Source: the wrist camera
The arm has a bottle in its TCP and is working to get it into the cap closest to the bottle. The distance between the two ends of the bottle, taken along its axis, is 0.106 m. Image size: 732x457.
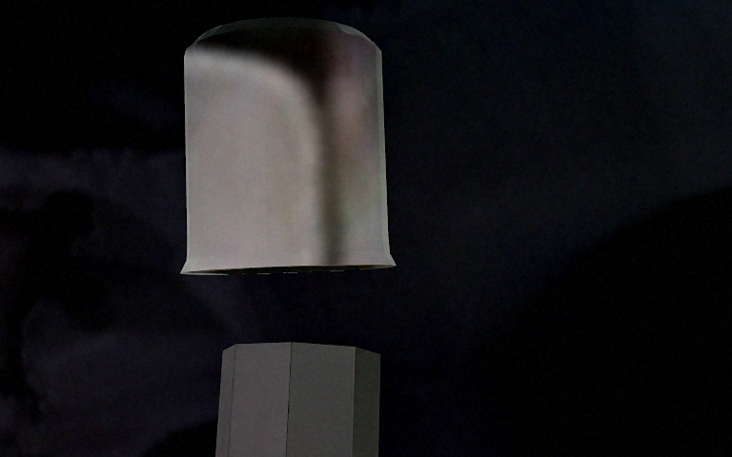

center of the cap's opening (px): (290, 270)
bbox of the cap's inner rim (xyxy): [203, 265, 373, 273]
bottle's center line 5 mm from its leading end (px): (299, 397)
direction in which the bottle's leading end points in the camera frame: [0.02, -0.96, 0.27]
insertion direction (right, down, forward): [-0.04, -1.00, 0.08]
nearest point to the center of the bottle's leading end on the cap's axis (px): (292, 352)
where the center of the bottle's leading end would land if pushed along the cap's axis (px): (298, 269)

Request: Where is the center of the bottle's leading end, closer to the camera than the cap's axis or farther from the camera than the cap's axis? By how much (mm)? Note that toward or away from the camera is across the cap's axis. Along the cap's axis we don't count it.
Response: Unclear from this view: somewhere between 8.0 mm closer and 6.0 mm farther. A closer look or another angle would help.

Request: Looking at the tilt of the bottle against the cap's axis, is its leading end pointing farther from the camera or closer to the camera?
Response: farther
